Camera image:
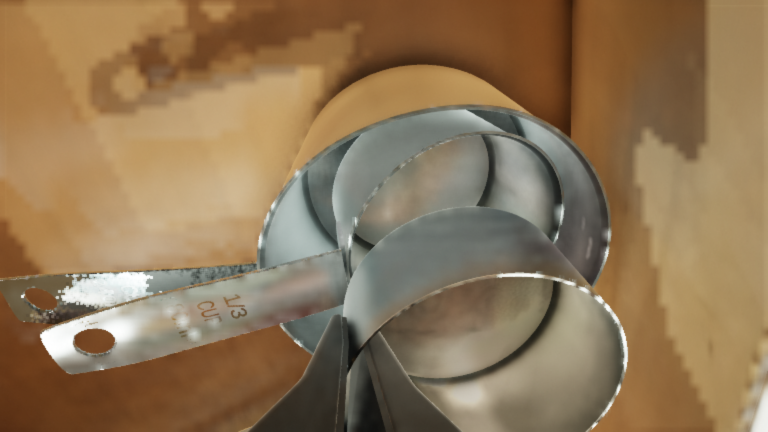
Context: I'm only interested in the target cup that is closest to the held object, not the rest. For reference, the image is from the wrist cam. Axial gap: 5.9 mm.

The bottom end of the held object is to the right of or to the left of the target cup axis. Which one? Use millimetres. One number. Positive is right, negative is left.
0.7

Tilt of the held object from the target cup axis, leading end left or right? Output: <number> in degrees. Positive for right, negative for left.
-1

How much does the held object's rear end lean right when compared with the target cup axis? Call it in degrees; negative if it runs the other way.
1

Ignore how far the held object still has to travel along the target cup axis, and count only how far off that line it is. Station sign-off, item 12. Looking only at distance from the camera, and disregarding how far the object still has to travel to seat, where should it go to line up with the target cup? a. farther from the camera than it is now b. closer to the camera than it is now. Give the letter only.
b

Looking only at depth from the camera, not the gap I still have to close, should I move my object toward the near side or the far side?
Toward the near side.

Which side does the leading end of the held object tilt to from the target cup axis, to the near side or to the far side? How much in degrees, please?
Far side, 4°

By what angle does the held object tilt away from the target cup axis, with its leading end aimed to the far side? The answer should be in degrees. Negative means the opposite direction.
4

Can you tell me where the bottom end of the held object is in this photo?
(453, 301)

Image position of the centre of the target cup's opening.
(438, 264)

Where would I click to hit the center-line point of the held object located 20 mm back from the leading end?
(475, 358)

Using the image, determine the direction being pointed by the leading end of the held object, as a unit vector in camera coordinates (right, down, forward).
[-0.11, -0.45, 0.89]

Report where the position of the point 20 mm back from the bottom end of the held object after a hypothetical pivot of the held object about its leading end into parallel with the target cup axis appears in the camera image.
(475, 364)

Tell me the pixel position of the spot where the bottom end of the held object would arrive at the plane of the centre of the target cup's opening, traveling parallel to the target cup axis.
(448, 285)

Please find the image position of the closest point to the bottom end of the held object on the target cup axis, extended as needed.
(443, 279)
